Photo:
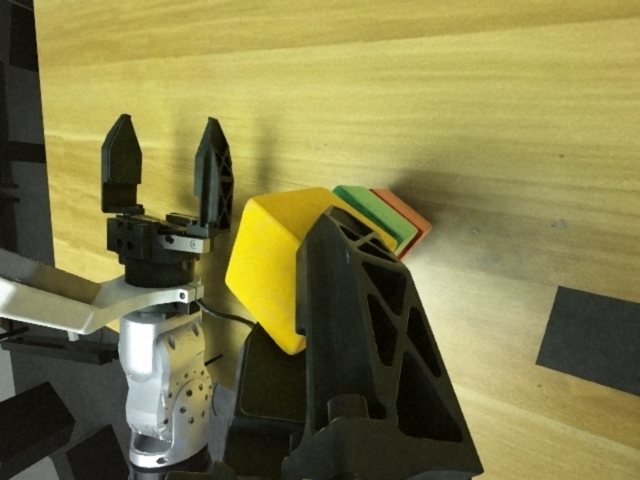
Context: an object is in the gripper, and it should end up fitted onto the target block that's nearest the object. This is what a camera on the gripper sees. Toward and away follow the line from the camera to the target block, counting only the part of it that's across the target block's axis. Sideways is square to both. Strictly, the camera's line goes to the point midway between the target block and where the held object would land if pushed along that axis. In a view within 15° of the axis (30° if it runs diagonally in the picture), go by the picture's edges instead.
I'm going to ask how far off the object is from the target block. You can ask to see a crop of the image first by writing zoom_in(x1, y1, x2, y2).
zoom_in(190, 80, 490, 380)
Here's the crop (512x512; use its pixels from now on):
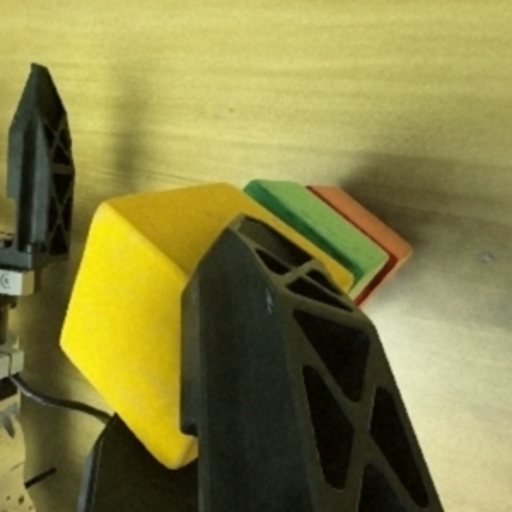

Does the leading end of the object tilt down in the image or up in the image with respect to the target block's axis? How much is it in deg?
0°

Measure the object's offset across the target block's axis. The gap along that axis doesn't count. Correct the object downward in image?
No

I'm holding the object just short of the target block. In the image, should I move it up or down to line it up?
up

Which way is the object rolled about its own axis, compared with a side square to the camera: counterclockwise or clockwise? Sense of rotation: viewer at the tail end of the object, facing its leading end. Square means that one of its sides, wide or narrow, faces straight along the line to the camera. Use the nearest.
Counterclockwise

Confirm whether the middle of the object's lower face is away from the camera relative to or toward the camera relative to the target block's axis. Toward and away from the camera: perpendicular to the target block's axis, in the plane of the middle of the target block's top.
Toward

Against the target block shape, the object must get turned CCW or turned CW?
CW

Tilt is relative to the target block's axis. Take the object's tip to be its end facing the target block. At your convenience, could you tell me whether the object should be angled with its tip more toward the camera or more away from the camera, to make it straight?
Away

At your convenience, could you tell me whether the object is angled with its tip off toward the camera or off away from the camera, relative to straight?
Toward

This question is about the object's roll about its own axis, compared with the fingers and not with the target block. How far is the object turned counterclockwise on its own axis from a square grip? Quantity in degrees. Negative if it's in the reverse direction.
7
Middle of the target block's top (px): (261, 280)
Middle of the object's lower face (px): (255, 290)
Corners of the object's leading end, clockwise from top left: (228, 177), (359, 276), (281, 398), (177, 300)
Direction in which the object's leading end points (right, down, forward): [0.63, -0.22, 0.74]
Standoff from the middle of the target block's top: 13.8 mm
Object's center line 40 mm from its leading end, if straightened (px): (168, 325)
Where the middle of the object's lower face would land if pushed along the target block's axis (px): (275, 281)
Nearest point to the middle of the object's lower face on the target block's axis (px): (240, 288)
